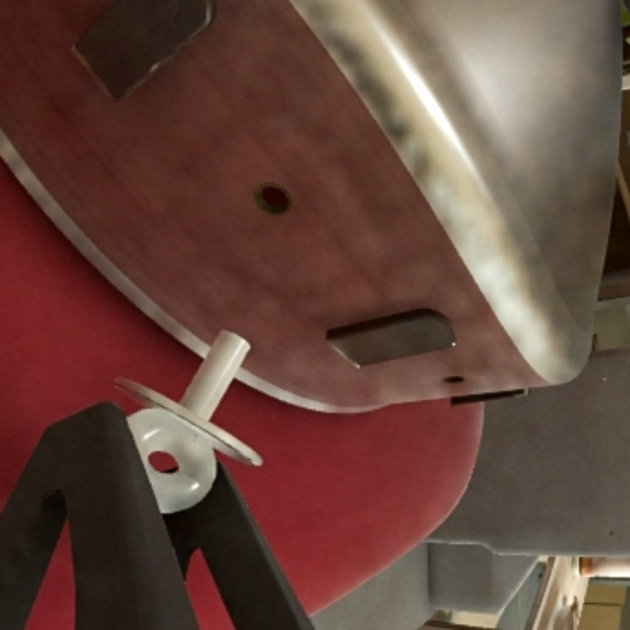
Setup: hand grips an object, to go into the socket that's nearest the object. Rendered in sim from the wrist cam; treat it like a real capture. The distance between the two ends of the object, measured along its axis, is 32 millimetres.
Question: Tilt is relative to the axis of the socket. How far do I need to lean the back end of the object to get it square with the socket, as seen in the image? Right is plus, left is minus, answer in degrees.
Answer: 2.6°
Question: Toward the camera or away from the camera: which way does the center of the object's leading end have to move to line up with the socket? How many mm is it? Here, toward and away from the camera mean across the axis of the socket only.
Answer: toward, 2.9 mm
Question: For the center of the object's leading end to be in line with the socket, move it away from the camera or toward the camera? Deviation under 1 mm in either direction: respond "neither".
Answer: toward
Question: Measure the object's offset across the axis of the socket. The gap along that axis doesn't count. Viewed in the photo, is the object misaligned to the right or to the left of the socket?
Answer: Right
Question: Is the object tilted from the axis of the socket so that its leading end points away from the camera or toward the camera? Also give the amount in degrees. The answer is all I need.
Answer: toward, 21.7°
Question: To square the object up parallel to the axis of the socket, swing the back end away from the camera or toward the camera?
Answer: toward
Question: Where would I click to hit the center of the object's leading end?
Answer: [235, 338]
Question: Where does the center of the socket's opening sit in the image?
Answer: [272, 200]
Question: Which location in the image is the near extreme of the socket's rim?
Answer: [278, 189]
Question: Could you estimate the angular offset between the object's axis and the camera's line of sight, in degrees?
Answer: 75.8°
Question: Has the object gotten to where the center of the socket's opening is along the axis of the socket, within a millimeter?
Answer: no
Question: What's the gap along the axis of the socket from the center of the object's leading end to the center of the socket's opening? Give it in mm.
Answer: 33.0 mm
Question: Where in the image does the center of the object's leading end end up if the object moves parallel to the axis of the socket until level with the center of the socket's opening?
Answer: [291, 222]
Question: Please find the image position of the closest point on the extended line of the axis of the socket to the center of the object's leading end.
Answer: [211, 314]
